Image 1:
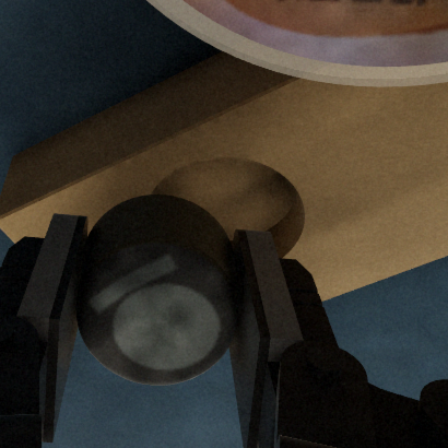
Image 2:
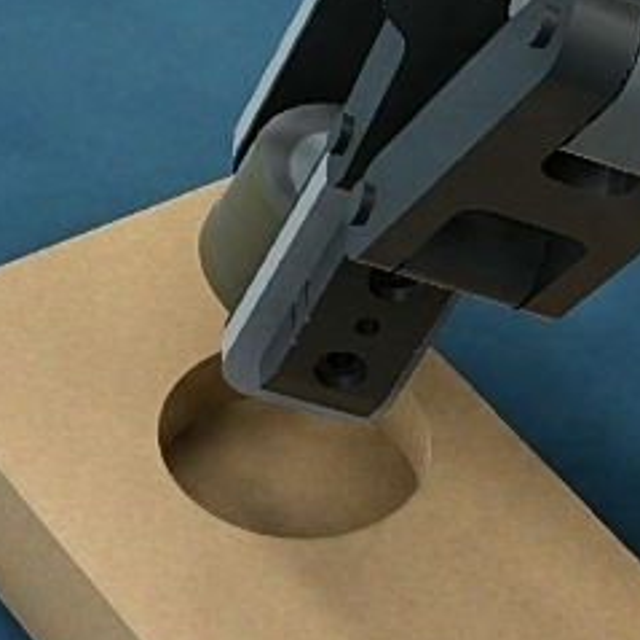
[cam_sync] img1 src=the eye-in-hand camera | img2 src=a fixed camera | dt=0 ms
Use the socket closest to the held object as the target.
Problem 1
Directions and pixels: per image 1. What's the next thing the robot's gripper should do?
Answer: Swing the held object's rear end 17° away from the viewer, pivoting on its leading end. Move the held object 13.9 mm to the right and 1.5 mm away from the viewer. Then slide it straight in.
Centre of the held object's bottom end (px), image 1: (158, 264)
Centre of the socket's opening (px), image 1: (224, 219)
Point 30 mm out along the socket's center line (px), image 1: (230, 337)
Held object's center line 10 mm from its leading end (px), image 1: (157, 292)
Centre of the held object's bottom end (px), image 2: (310, 277)
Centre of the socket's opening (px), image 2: (295, 435)
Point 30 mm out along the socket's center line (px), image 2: (320, 265)
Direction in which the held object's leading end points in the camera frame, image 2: [-0.47, 0.71, 0.53]
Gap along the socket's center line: 14.5 mm
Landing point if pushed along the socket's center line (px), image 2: (299, 357)
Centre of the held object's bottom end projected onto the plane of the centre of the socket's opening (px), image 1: (160, 213)
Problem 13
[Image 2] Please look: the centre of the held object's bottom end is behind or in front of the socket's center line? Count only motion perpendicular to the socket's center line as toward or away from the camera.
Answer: Behind
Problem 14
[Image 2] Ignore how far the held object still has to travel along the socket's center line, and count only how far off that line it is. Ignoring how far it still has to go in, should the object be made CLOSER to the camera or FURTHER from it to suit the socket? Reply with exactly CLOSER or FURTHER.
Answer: CLOSER
